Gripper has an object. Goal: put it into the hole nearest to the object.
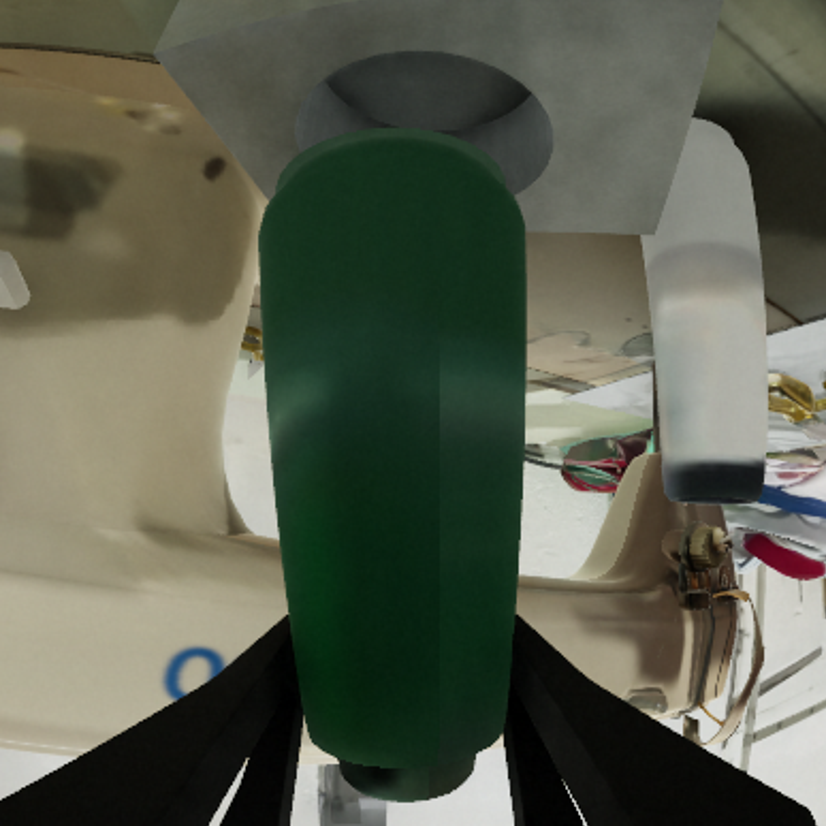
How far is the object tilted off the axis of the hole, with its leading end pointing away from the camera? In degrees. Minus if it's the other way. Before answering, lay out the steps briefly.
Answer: Leading end at (391, 195)
50 mm back along its center line: (397, 425)
If it were straight, that would be at (371, 421)
The difference has a component of 4.0 px further from the camera
At about 1.14 px/mm, that's 4.0 / 1.14 = 3.5 mm
Its tail end leans asin(3.5 / 50) = 4° that way, so its leading end points nearer to the camera
Answer: -4
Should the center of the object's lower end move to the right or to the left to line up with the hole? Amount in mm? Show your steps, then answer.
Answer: Leading end at (391, 195), hole at (423, 145)
Gap along the axis ≈ 12.7 mm
Pushed straight in, it lands at (395, 151)
Its miss has a component of 27.8 px to the left
Scale that way ≈ 4.54 px/mm
Offset = 27.8 / 4.54 = 6.1 mm
Answer: 6.1 mm right
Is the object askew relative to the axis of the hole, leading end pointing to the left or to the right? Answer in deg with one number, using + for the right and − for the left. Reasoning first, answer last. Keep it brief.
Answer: Leading end at (391, 195)
50 mm back along its center line: (397, 425)
If it were straight, that would be at (371, 421)
The difference has a component of 25.7 px to the right
At about 5.33 px/mm, that's 25.7 / 5.33 = 4.8 mm
Its tail end leans asin(4.8 / 50) = 6° that way, so its leading end points to the left
Answer: -6
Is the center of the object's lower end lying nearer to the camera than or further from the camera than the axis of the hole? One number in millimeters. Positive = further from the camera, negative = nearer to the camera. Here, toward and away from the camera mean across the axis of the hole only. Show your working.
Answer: Leading end at (391, 195), hole at (423, 145)
Gap along the axis ≈ 12.7 mm
Pushed straight in, it lands at (395, 151)
Its miss has a component of 8.5 px further from the camera
Scale that way ≈ 2.77 px/mm
Offset = 8.5 / 2.77 = 3.1 mm
Answer: 3.1
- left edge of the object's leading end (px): (277, 200)
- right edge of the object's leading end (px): (503, 197)
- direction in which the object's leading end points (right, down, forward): [-0.03, -1.00, 0.06]
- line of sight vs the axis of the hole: 49°
